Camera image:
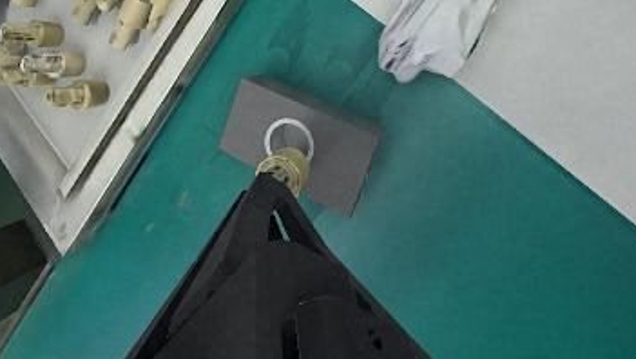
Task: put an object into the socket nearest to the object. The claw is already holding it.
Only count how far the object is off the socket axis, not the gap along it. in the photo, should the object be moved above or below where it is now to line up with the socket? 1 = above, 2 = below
1

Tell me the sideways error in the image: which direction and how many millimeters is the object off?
Right, 5.1 mm

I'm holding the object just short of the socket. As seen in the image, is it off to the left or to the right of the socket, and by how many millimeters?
To the right, 5.1 mm

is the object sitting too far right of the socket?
yes
